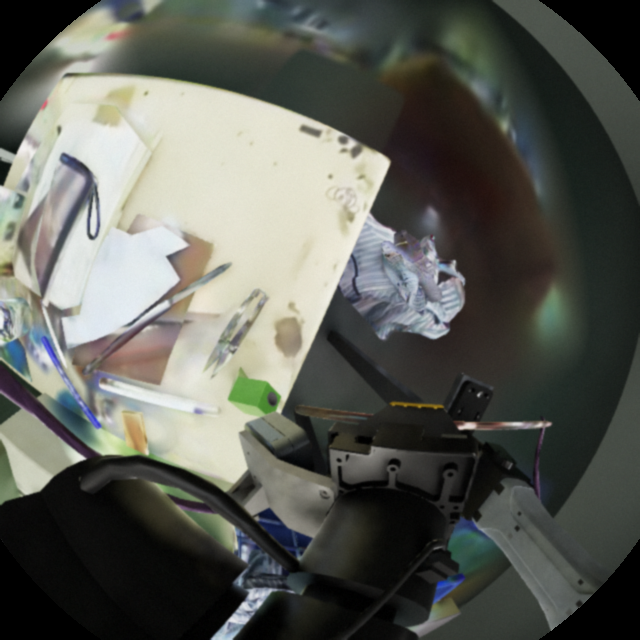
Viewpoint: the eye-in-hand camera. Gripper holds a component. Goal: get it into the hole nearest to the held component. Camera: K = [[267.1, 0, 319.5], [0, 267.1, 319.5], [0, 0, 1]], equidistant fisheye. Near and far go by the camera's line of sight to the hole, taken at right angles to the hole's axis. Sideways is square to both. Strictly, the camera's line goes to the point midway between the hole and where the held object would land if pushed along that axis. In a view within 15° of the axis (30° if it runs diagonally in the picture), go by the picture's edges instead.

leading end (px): [297, 409]
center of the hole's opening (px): [272, 399]
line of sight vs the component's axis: 61.7 deg
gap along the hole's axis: 28.4 mm
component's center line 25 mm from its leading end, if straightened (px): [323, 413]
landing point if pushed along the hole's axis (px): [270, 404]
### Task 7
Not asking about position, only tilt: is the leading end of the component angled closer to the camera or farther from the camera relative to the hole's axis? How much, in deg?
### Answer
0.6 deg farther
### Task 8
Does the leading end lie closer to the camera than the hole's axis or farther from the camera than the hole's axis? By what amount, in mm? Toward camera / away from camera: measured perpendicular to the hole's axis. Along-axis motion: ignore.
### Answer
1.9 mm closer
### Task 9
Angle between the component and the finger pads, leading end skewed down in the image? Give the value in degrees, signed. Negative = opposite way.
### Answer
0.3
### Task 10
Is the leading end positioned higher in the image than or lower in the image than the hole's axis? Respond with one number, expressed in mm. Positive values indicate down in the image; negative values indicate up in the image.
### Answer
5.2
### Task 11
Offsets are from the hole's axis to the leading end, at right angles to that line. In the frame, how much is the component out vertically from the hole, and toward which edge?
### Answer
5.2 mm, toward the bottom edge
